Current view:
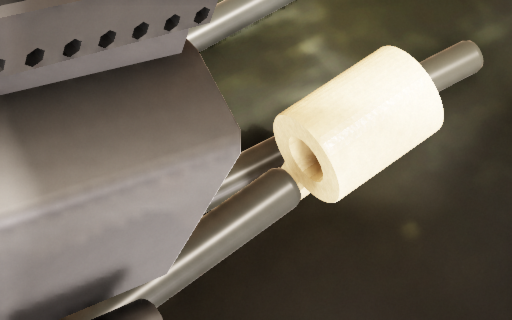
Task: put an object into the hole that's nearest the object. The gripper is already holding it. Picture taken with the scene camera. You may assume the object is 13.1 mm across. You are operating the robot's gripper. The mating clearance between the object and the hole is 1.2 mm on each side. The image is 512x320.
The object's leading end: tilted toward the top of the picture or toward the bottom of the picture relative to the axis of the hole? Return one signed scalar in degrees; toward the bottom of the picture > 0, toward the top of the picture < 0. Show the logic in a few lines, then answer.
Leading end at (288, 184)
50 mm back along its center line: (150, 282)
If it were straight, that would be at (148, 280)
The difference has a component of 3.1 px toward the bottom of the picture
At about 3.63 px/mm, that's 3.1 / 3.63 = 0.9 mm
Its tail end leans asin(0.9 / 50) = 1° that way, so its leading end points toward the top of the picture
Answer: -1

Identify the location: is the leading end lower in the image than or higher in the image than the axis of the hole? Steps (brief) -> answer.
Leading end at (288, 184), hole at (305, 159)
Gap along the axis ≈ 8.3 mm
Pushed straight in, it lands at (310, 169)
Its miss has a component of 10.6 px toward the bottom of the picture
Scale that way ≈ 3.39 px/mm
Offset = 10.6 / 3.39 = 3.1 mm
Answer: Lower

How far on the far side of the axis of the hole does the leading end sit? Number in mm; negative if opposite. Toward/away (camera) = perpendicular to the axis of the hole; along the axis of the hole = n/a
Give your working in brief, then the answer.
Leading end at (288, 184), hole at (305, 159)
Gap along the axis ≈ 8.3 mm
Pushed straight in, it lands at (310, 169)
Its miss has a component of 1.9 px to the far side
Scale that way ≈ 1.26 px/mm
Offset = 1.9 / 1.26 = 1.5 mm
Answer: 1.5
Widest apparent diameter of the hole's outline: 53 px
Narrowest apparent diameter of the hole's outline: 20 px
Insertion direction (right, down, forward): [0.78, -0.52, 0.33]
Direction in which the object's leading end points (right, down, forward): [0.77, -0.53, 0.36]
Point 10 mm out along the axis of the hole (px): (279, 177)
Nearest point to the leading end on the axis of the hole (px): (283, 174)
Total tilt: 2 degrees
